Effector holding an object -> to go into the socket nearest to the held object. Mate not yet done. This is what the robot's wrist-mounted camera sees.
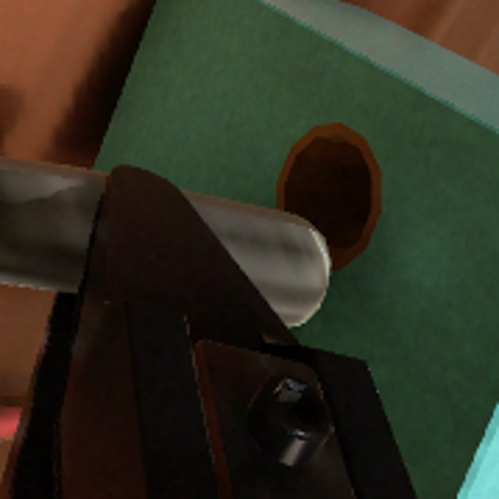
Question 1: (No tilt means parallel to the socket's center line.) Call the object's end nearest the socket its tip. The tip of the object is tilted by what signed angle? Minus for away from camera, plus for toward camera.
+12°
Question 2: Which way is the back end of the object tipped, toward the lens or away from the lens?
Away from the lens
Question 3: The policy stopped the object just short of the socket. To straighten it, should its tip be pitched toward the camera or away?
Its tip should be pitched away from the camera.
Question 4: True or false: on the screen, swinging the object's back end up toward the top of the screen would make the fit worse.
True
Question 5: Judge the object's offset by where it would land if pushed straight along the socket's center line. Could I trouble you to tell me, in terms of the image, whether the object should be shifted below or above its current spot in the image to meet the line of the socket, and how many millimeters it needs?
Above, 9.3 mm
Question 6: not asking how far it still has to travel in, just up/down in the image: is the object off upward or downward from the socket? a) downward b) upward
a
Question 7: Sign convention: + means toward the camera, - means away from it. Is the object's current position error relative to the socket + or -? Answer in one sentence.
The error is +.
